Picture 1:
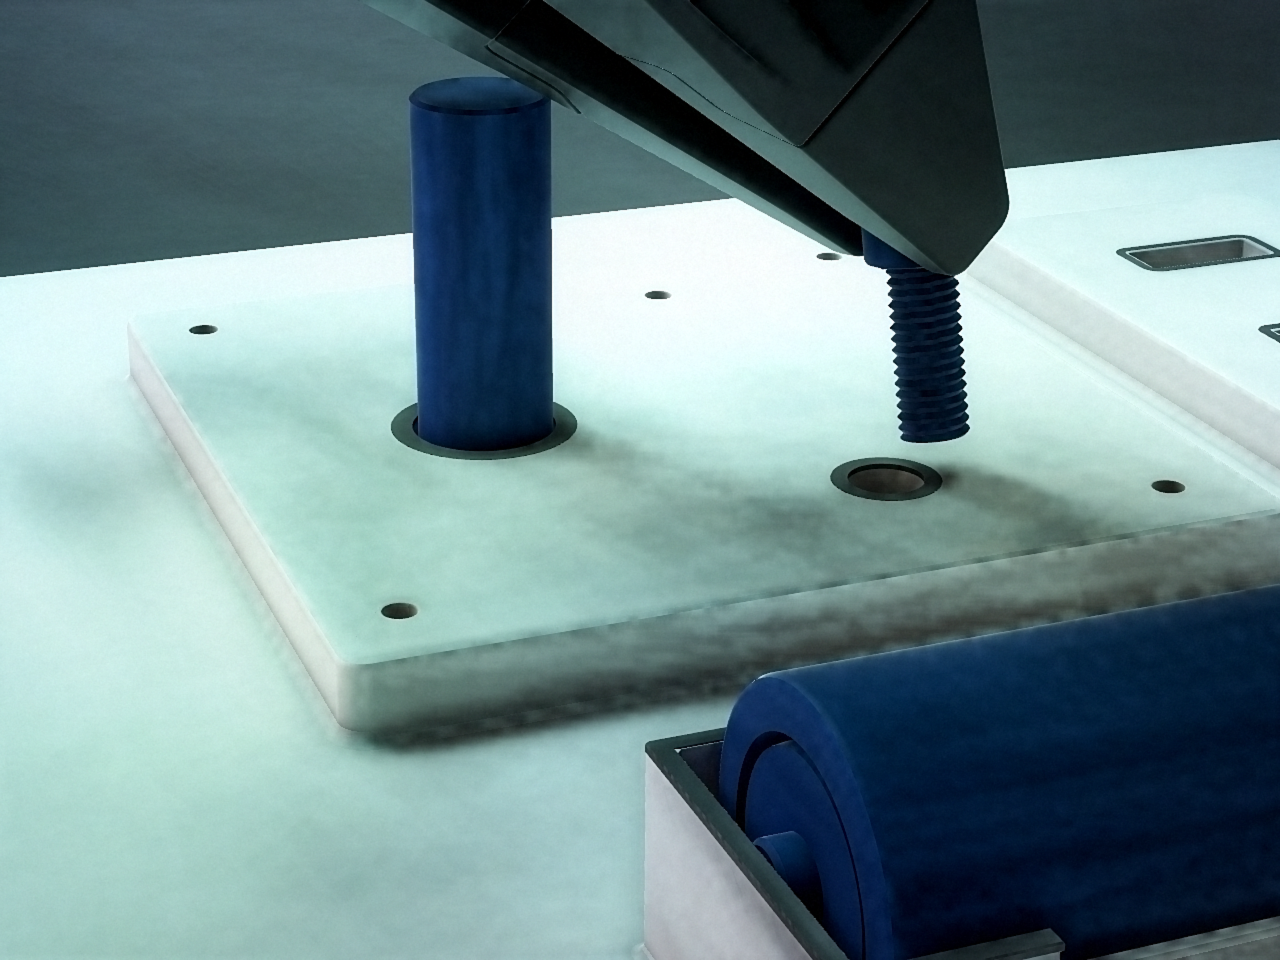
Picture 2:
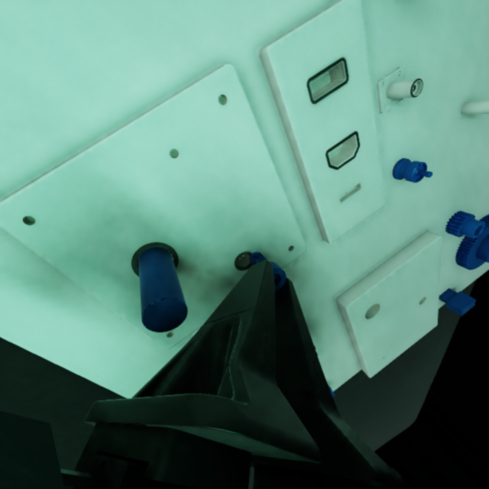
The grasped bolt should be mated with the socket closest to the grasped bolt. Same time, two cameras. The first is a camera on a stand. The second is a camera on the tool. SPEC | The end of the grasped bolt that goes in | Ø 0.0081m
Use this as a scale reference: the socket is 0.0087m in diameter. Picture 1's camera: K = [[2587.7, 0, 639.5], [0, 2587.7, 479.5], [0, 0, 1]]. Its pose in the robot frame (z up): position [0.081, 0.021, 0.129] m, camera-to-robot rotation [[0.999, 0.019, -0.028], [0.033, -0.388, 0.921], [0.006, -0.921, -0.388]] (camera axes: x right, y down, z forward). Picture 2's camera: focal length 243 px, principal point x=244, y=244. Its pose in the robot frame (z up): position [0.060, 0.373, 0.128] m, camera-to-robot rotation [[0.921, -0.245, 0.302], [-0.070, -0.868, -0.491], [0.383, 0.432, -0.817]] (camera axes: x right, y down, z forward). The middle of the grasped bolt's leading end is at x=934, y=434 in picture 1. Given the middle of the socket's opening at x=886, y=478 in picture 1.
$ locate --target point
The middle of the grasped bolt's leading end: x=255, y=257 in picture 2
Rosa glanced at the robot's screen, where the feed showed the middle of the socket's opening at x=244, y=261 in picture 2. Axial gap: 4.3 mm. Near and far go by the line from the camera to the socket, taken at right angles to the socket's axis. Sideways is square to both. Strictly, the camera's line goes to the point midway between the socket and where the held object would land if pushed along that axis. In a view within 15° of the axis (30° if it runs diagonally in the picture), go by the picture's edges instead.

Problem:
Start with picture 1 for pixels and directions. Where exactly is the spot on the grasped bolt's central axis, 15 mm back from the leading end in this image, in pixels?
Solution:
x=924, y=305

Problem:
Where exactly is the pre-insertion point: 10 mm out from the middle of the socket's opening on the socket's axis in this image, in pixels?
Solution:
x=890, y=396

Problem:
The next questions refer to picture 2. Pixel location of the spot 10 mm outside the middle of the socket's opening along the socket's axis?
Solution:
x=251, y=270

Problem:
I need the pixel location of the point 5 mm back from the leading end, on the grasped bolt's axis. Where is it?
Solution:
x=258, y=261

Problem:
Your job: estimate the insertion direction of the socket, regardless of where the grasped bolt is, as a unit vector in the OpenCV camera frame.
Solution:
[-0.38, -0.43, 0.82]

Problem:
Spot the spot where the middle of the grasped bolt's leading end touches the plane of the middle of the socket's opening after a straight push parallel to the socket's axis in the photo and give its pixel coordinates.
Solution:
x=252, y=254

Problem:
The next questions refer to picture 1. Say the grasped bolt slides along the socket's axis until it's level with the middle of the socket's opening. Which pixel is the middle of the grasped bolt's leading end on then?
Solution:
x=932, y=468

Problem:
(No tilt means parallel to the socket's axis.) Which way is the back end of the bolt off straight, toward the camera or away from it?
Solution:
Away from the camera, by 8°.

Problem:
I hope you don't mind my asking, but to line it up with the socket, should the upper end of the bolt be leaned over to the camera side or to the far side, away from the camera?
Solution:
Camera side

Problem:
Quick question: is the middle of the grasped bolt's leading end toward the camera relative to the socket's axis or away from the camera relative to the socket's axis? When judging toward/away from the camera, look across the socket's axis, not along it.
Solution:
Away

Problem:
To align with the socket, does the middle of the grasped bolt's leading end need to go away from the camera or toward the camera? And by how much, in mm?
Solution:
Toward, 4 mm
